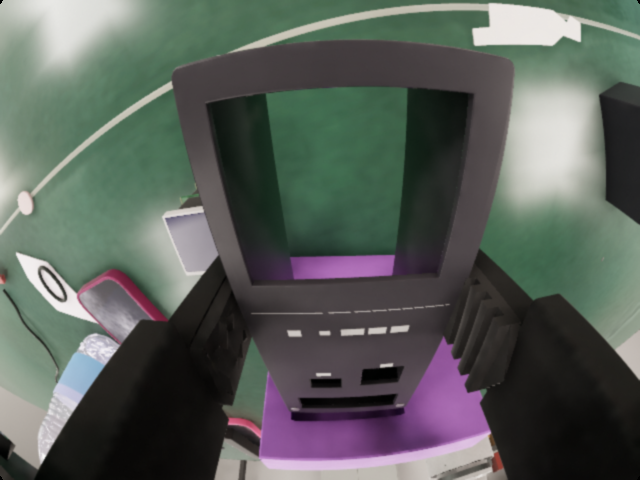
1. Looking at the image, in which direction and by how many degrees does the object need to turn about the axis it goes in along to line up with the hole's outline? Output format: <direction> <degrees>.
counterclockwise 2

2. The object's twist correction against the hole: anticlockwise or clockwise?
The twist correction is anticlockwise.

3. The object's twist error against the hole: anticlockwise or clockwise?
The twist error is clockwise.

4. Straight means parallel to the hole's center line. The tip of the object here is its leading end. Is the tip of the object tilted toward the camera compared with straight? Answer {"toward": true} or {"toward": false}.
{"toward": false}

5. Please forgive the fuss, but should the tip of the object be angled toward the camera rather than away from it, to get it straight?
Yes

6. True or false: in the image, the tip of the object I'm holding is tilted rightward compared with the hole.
True

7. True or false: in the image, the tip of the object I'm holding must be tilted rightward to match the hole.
False
